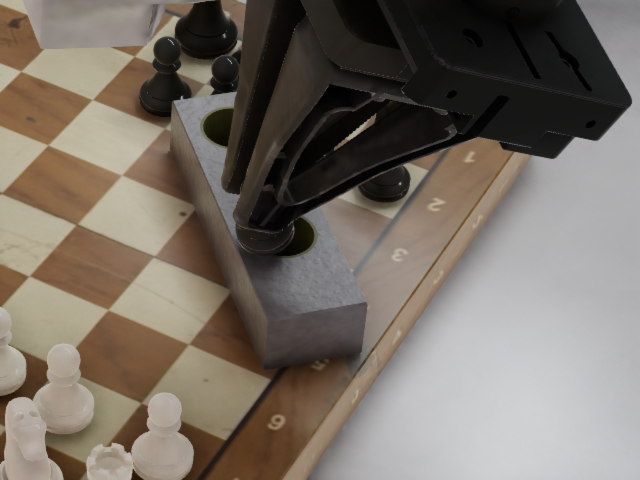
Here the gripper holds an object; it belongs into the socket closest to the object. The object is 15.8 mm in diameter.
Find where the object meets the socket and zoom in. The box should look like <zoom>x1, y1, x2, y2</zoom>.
<zoom>210, 170, 360, 320</zoom>
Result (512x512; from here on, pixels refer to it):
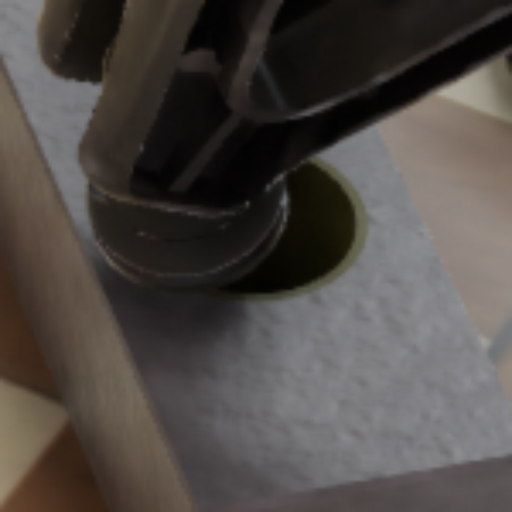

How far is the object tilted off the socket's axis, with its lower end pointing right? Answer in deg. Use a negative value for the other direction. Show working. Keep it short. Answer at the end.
Lower end at (190, 212)
10 mm back along its center line: (173, 142)
If it were straight, that would be at (198, 118)
The difference has a component of 22.6 px left
At about 12.76 px/mm, that's 22.6 / 12.76 = 1.8 mm
Its tail end leans asin(1.8 / 10) = 10° that way, so its lower end points right
Final answer: +10

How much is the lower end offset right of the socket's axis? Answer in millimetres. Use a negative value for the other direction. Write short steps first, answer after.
Lower end at (190, 212), socket at (247, 218)
Gap along the axis ≈ 4.9 mm
Pushed straight in, it lands at (186, 257)
Its miss has a component of 56.6 px left
Scale that way ≈ 12.48 px/mm
Offset = 56.6 / 12.48 = 4.5 mm
Final answer: -4.5

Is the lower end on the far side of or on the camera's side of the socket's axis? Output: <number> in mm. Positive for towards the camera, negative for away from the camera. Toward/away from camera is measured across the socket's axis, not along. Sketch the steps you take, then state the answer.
Lower end at (190, 212), socket at (247, 218)
Gap along the axis ≈ 4.9 mm
Pushed straight in, it lands at (186, 257)
Its miss has a component of 43.9 px towards the camera
Scale that way ≈ 8.46 px/mm
Offset = 43.9 / 8.46 = 5.2 mm
Final answer: +5.2

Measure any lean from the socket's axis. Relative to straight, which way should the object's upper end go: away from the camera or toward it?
Its upper end should go away from the camera.
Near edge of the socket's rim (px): (240, 293)
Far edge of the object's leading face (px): (193, 129)
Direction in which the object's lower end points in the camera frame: [0.11, 0.54, 0.83]
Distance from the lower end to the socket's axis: 6.9 mm
